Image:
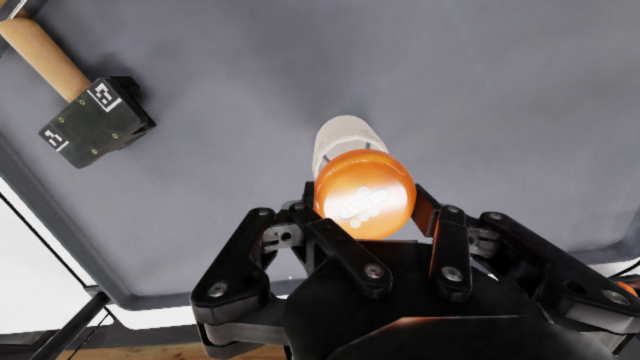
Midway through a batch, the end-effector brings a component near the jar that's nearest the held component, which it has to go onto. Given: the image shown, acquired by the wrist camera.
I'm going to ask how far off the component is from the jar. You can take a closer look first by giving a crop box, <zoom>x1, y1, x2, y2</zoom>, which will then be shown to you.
<zoom>290, 60, 460, 230</zoom>
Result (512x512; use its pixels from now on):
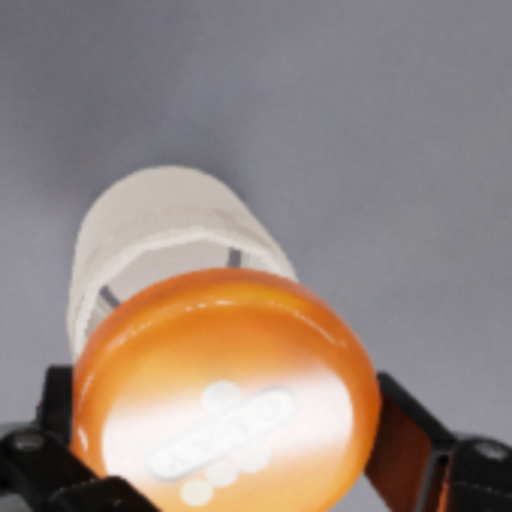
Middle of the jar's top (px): (190,345)
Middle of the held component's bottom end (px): (214,405)
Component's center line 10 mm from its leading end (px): (221,427)
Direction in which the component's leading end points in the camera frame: [0.00, -0.45, 0.89]
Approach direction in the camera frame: [0.02, -0.44, 0.90]
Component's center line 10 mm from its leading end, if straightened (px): (221,427)
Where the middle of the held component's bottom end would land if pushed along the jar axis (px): (200,358)
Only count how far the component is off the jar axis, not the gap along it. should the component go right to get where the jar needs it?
no
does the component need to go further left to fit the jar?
yes
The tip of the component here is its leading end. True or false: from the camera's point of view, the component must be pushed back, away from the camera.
False
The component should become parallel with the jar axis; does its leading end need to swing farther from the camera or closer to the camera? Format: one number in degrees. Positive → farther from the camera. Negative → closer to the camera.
1.1
